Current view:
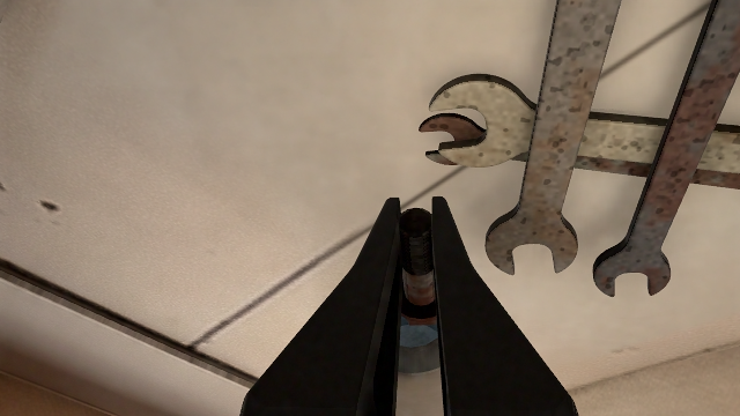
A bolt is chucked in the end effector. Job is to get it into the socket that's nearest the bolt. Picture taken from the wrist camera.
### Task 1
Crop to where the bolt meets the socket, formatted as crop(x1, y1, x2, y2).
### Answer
crop(330, 150, 580, 400)
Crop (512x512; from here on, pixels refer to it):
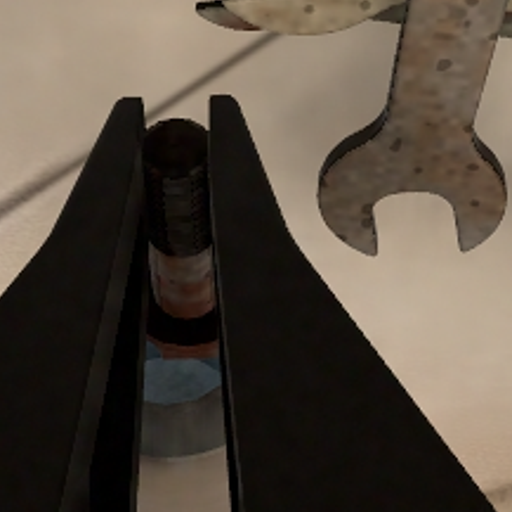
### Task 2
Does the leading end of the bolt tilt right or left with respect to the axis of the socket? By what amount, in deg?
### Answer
Right, 1°
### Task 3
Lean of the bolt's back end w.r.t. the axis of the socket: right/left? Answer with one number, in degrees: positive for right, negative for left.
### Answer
-1
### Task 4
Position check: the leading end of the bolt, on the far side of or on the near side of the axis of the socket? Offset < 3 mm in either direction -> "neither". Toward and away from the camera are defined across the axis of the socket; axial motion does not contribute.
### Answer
neither
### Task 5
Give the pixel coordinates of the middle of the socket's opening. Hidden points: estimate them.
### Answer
x=166, y=336
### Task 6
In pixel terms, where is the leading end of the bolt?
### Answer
x=189, y=321
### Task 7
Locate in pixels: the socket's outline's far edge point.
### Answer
x=163, y=274
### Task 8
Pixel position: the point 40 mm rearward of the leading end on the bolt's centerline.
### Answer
x=176, y=160
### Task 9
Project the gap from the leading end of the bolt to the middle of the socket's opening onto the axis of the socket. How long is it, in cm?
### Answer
0.1 cm
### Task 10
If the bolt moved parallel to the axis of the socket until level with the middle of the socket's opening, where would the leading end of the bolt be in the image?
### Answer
x=189, y=325
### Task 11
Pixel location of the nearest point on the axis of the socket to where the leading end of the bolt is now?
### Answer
x=166, y=332
